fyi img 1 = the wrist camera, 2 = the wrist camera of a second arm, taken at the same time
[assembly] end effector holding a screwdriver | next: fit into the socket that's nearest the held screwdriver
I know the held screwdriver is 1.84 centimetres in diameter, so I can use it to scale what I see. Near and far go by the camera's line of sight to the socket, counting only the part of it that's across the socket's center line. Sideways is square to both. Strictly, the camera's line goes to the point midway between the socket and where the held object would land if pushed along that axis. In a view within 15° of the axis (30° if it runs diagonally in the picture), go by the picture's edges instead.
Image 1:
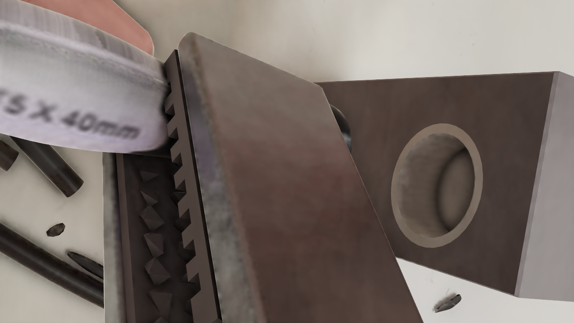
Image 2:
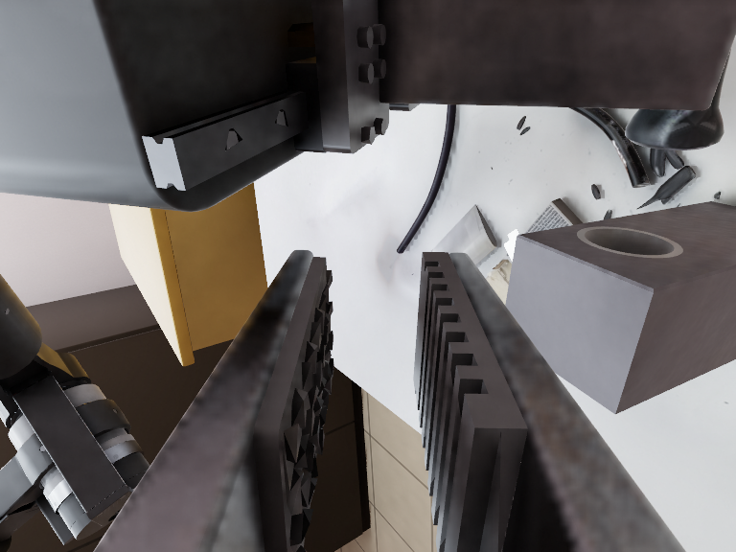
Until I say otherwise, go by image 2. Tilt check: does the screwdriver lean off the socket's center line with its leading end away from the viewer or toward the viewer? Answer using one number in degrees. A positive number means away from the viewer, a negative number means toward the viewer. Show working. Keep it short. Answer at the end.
If it were straight, the screwdriver would be seen about 85° from end-on
It's seen about 76° from end-on
Its tail end leans 85 - 76 = 9° toward the viewer, so its leading end points away from the viewer
So: 9

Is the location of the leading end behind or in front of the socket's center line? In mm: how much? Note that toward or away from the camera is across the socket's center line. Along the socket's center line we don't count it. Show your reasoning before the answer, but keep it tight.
Image 2: leading end at (669, 142), socket at (627, 240)
Image 1: leading end at (318, 157), socket at (433, 184)
Let g be the gap along the axis, d the offset away from image 2's camera, and s the offset to the right in image 2
s ≈ 2.8 mm
In image 2 it looks 23.0 mm out along the axis: 0.96 g + 0.28 d = 23.0
In image 1 it looks -0.8 mm across the axis (down is positive): 0.52 d - 0.85 s = -0.8
Solving: g = 23.1 mm, d = 3.0 mm
So: 3.0 mm behind

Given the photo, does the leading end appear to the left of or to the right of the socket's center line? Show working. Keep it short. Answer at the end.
Leading end at (669, 142), socket at (627, 240)
Gap along the axis ≈ 23.0 mm
Pushed straight in, it lands at (641, 239)
Its miss has a component of 13.3 px to the right
Scale that way ≈ 4.7 px/mm
Offset = 13.3 / 4.7 = 2.8 mm
So: Right
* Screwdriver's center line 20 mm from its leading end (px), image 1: (221, 129)
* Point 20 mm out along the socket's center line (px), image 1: (346, 167)
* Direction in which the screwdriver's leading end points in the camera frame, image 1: [0.75, 0.20, 0.62]
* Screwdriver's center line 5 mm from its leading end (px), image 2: (675, 119)
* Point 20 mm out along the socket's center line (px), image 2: (650, 157)
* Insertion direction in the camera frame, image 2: [-0.02, 0.91, 0.41]
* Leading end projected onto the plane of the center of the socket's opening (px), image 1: (418, 177)
